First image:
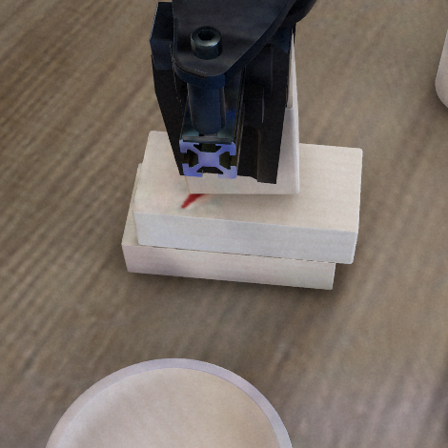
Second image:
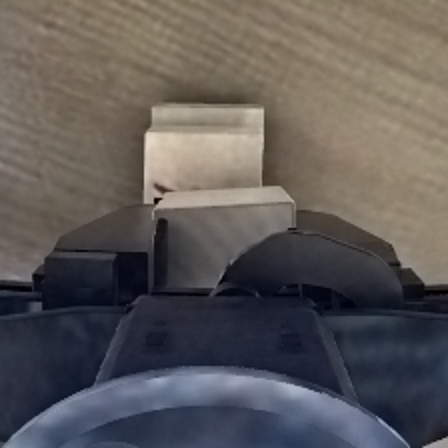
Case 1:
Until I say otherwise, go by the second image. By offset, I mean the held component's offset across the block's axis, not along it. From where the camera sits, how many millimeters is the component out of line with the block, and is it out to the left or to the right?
5.4 mm, to the right

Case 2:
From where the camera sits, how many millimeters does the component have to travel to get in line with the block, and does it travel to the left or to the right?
5.4 mm, to the left

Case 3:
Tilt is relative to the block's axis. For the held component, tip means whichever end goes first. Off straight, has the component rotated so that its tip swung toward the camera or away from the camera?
Away from the camera

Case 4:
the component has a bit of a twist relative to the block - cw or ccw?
ccw

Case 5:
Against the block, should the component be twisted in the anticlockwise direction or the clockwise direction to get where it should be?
clockwise

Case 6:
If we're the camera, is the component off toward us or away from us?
toward us

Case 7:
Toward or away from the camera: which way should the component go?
Away from the camera

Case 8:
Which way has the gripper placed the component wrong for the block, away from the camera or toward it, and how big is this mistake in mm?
Toward the camera, 2.4 mm.
